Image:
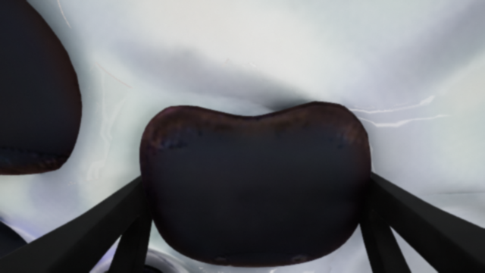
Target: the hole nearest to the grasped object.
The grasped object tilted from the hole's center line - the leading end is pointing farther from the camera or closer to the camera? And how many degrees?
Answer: 1 deg closer

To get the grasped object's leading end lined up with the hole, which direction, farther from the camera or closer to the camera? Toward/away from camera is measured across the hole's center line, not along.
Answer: Farther

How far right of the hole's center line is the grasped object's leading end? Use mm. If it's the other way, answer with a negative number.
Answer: 5
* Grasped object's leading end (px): (253, 191)
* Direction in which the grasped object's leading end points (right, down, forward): [0.03, -0.56, 0.83]
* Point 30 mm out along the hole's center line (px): (233, 271)
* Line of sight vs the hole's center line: 44 deg
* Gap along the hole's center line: 4 mm
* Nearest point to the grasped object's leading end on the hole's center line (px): (238, 207)
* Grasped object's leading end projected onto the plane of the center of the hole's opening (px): (253, 184)
